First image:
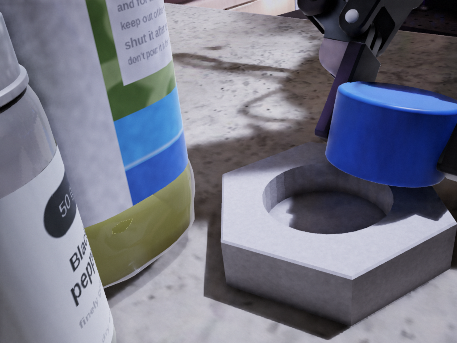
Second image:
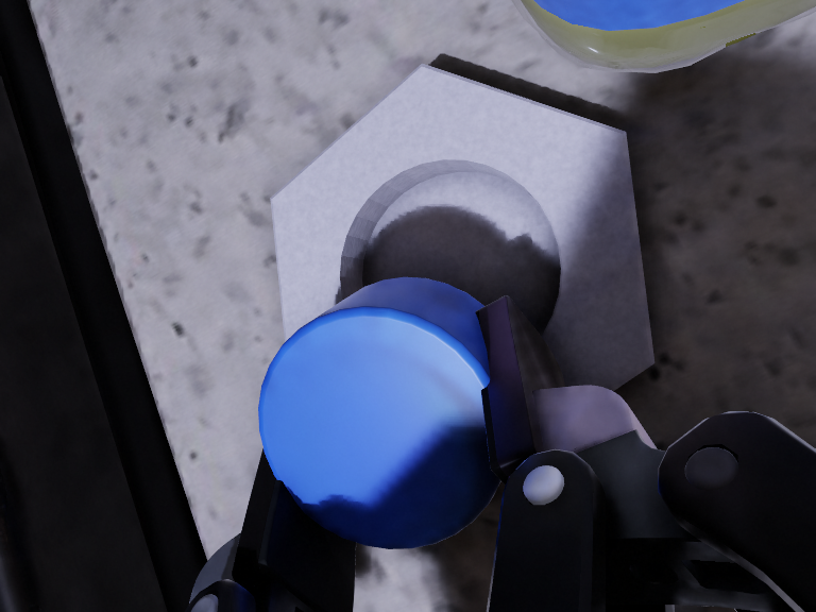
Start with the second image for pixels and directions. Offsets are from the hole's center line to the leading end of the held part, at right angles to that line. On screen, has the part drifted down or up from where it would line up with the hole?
Down

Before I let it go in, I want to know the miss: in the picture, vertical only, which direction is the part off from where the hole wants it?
Down

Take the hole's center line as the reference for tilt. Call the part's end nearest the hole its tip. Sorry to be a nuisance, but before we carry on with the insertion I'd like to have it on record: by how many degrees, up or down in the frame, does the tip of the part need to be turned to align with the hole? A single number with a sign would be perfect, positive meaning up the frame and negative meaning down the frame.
-13.9°

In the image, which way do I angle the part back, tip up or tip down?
Tip down

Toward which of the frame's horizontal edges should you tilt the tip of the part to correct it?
Toward the bottom edge

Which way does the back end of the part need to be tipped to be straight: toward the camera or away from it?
The back end needs to be tipped away from the camera.

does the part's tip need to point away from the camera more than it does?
no

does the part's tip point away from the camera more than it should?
yes

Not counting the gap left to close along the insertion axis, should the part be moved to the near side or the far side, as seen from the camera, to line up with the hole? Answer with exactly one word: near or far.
near
